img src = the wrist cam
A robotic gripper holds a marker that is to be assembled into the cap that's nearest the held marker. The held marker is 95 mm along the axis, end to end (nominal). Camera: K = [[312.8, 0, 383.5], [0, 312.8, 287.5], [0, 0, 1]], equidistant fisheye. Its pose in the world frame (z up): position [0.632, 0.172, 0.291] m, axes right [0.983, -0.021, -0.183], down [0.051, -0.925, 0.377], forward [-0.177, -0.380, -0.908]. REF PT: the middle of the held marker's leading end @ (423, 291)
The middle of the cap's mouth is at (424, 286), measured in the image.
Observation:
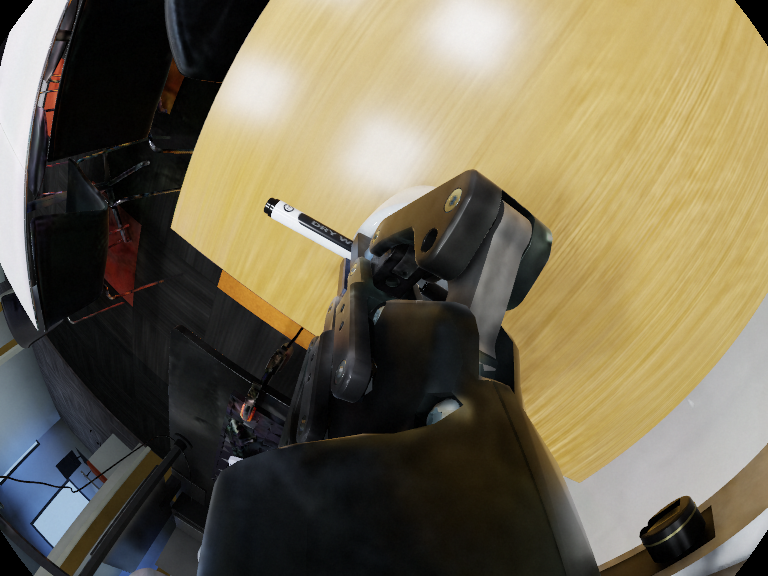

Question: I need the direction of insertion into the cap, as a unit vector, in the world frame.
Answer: [0.86, -0.51, 0.01]

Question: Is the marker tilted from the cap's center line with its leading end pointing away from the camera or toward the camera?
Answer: Away

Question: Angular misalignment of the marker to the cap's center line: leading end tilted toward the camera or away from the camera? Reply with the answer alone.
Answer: Away

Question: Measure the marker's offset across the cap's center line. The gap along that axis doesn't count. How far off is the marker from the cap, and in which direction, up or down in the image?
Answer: 3.0 mm down

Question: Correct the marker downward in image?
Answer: No

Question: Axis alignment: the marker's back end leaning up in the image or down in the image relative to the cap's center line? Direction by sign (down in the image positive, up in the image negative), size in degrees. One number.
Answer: 2

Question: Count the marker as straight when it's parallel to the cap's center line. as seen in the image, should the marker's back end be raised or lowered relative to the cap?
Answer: it should be raised.

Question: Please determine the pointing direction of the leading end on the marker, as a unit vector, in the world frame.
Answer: [0.84, -0.52, -0.13]

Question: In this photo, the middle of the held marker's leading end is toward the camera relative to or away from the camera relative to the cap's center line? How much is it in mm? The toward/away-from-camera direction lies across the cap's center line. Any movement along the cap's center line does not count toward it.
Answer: Unclear from this view: probably between 15.0 mm toward and 2.0 mm away. I'd look again from closer, or from another side.

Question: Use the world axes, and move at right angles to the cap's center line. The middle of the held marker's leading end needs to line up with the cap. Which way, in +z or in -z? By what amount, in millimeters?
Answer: -z, 8.7 mm
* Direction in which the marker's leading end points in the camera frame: [0.86, 0.48, 0.17]
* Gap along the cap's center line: 0.0 mm
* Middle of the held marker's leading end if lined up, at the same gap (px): (424, 286)
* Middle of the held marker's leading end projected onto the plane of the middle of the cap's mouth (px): (423, 291)
